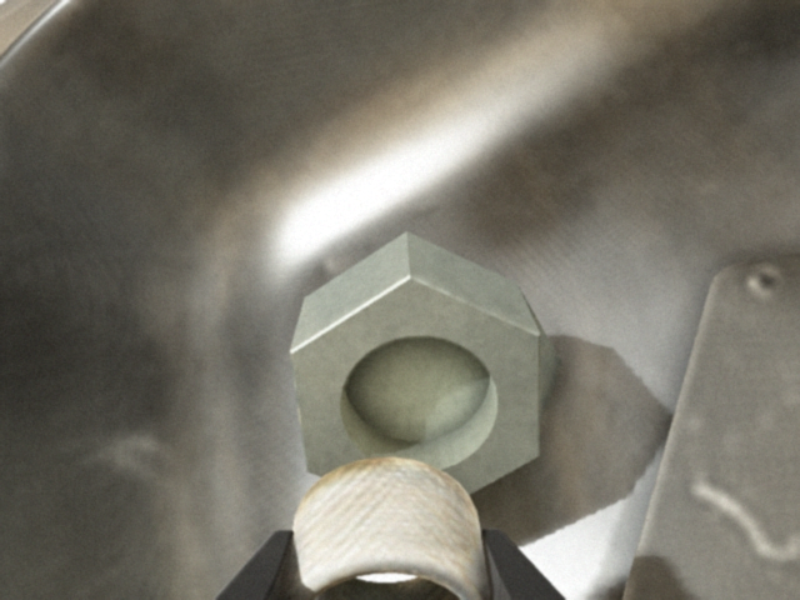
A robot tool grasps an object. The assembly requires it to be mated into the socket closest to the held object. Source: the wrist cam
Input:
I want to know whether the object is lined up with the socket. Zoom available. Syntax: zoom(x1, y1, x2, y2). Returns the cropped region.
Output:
zoom(180, 200, 580, 600)
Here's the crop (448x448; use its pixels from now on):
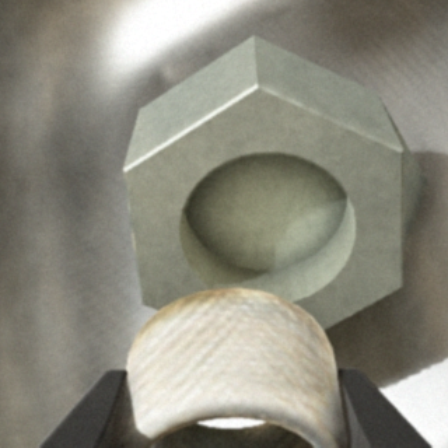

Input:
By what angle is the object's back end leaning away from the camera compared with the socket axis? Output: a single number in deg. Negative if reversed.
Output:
5.1

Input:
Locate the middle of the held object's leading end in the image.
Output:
(231, 367)

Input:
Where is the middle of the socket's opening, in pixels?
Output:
(267, 231)

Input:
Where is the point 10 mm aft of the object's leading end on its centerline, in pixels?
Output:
(231, 423)

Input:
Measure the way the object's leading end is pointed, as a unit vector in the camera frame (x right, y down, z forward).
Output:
[-0.02, -0.46, 0.89]

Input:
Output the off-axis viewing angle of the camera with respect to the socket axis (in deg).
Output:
30.8

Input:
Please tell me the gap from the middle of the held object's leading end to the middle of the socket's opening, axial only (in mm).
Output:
35.8

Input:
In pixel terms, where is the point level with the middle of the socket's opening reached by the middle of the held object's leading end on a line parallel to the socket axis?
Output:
(231, 236)
